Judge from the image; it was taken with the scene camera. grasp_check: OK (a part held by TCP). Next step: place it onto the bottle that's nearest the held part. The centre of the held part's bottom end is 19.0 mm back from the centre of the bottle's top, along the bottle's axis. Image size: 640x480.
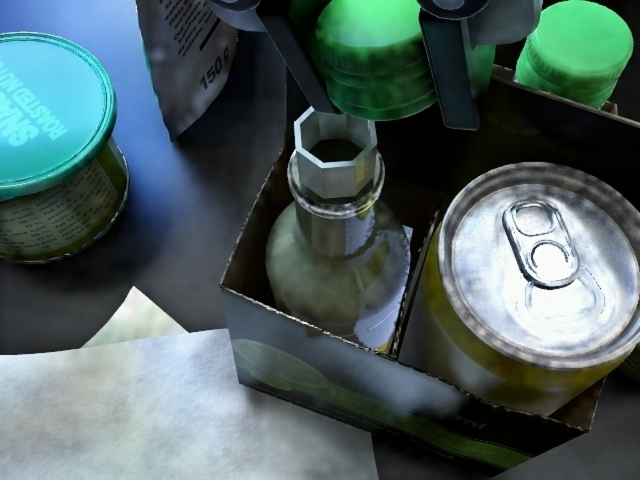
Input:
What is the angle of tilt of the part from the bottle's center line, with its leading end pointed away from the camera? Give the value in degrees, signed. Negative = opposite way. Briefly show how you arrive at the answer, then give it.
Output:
If it were straight, the part would be seen about 40° from end-on
It's seen about 54° from end-on
Its rear end leans 54 - 40 = 14° away from the camera, so its leading end points towards the camera
=> -14

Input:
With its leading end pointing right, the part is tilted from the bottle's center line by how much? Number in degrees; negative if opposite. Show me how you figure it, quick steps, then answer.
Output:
Leading end at (389, 85)
10 mm back along its center line: (384, 44)
If it were straight, that would be at (393, 51)
The difference has a component of 9.3 px left
At about 5.12 px/mm, that's 9.3 / 5.12 = 1.8 mm
Its rear end leans asin(1.8 / 10) = 10° that way, so its leading end points right
=> 10

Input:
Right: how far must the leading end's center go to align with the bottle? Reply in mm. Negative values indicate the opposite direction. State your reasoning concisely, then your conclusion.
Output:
Leading end at (389, 85), bottle at (335, 132)
Gap along the axis ≈ 19.0 mm
Pushed straight on, it lands at (384, 138)
Its miss has a component of 49.3 px right
Scale that way ≈ 4.24 px/mm
Offset = 49.3 / 4.24 = 11.6 mm
=> -11.6

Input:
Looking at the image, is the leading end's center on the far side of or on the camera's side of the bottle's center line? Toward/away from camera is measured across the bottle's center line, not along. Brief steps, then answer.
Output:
Leading end at (389, 85), bottle at (335, 132)
Gap along the axis ≈ 19.0 mm
Pushed straight on, it lands at (384, 138)
Its miss has a component of 5.0 px towards the camera
Scale that way ≈ 3.48 px/mm
Offset = 5.0 / 3.48 = 1.4 mm
=> camera's side
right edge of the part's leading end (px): (452, 77)
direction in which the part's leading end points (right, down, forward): [0.20, 0.64, 0.75]
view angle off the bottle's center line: 36 deg
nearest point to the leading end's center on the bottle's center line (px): (334, 78)
